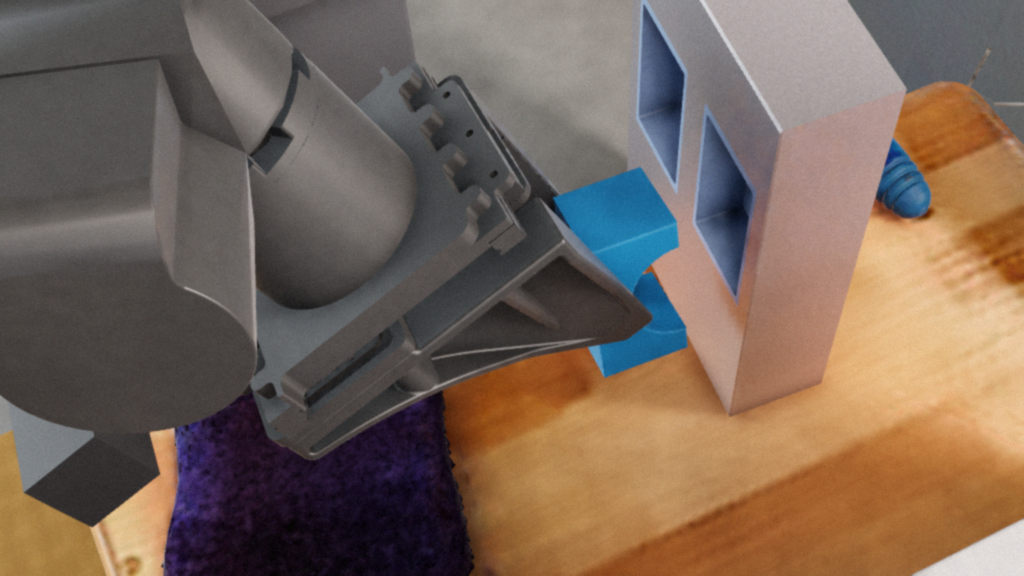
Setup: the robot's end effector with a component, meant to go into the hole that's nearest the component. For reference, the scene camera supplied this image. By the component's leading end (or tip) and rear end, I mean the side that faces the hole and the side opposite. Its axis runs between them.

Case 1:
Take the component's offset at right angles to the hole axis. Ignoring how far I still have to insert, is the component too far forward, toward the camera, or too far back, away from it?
It's too far back.

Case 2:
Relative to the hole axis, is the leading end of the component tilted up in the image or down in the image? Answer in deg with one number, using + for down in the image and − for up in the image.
-1

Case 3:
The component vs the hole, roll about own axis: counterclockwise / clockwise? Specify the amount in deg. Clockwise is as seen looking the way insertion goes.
14 deg counterclockwise

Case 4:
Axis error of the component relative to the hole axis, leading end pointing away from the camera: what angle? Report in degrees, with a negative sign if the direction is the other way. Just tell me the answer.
-1

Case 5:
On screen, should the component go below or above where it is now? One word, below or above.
above

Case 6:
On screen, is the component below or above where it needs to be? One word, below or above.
below

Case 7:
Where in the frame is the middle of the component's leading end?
[664, 258]

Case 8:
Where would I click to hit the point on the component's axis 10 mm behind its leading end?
[636, 268]

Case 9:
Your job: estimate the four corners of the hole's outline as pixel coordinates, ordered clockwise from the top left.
[706, 113], [752, 193], [735, 297], [695, 222]

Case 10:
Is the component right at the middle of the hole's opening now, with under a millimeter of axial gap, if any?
no

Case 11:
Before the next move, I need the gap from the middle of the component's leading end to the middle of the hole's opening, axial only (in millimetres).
22.4

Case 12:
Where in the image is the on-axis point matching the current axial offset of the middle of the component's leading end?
[659, 230]

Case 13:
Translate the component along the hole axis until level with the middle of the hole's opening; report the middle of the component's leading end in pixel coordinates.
[726, 237]
